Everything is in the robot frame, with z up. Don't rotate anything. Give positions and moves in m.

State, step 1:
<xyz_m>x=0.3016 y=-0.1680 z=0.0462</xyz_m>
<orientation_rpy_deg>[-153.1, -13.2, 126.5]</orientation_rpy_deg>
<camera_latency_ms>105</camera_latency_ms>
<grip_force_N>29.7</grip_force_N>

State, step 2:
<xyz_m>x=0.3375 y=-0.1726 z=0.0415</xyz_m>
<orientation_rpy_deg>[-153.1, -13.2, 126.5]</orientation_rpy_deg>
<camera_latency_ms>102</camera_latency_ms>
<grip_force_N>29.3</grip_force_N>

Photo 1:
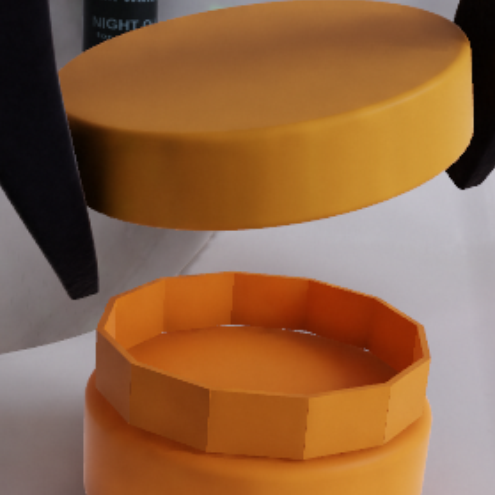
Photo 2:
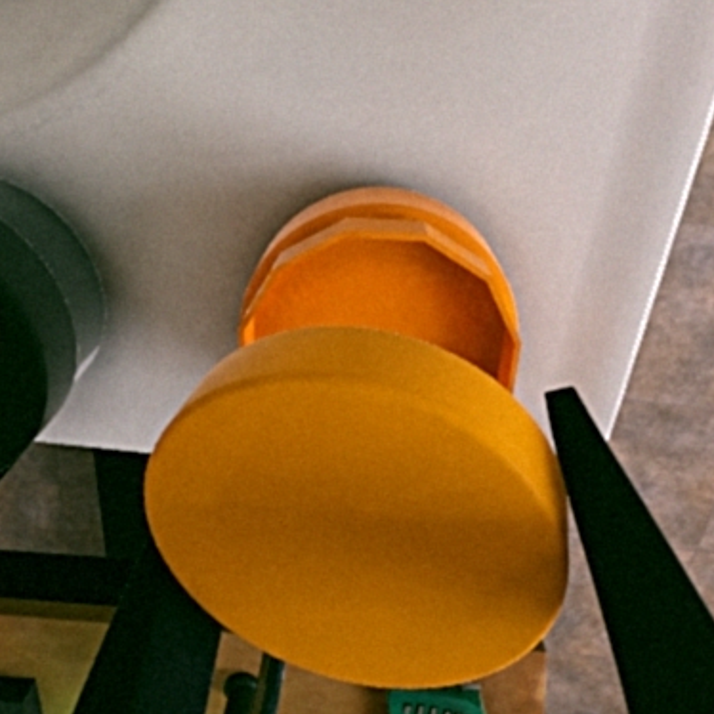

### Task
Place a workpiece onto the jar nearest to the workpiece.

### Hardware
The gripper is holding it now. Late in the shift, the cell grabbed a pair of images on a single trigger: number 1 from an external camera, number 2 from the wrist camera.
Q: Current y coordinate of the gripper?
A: -0.1726
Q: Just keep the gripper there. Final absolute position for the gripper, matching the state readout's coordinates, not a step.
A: x=0.3375 y=-0.1726 z=0.0415
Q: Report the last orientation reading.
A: [-153.1, -13.2, 126.5]
